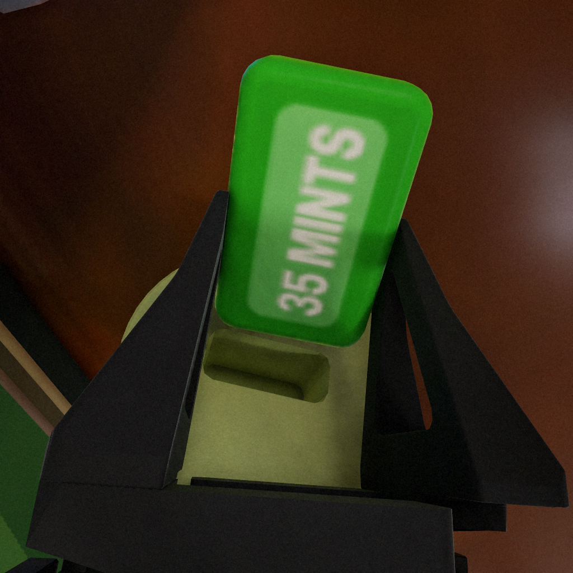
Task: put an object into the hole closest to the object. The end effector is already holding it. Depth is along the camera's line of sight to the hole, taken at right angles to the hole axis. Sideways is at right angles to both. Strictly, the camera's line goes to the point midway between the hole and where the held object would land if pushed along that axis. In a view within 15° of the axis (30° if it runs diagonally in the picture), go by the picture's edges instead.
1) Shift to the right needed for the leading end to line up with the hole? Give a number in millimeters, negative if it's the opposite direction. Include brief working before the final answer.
Leading end at (287, 326), hole at (268, 365)
Gap along the axis ≈ 33.4 mm
Pushed straight in, it lands at (265, 364)
Its miss has a component of 3.8 px to the left
Scale that way ≈ 2.51 px/mm
Offset = 3.8 / 2.51 = 1.5 mm
Answer: 1.5
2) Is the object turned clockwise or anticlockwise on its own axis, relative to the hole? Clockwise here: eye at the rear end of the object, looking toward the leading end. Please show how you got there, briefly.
Across its leading end, its midline runs from (225, 314) to (348, 338)
Matched to the hole, that would run from (224, 315) to (348, 336)
So it's rolled about 3° clockwise
Answer: Clockwise
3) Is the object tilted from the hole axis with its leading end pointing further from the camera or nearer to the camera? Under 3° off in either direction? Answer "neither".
Nearer
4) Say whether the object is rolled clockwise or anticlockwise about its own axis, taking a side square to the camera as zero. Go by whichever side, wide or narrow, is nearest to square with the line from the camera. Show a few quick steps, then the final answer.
Across its leading end, its midline runs from (225, 314) to (348, 338)
Square to the camera, that would run from (225, 312) to (348, 339)
So it's rolled about 2° anticlockwise
Answer: Anticlockwise
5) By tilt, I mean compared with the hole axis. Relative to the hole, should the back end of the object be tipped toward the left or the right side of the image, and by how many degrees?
Toward the right side, 15 degrees
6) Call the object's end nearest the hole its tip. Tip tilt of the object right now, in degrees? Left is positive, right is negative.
-15°
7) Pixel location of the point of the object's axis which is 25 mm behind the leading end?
(301, 261)
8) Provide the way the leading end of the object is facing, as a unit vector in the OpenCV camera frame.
[-0.18, 0.86, 0.49]
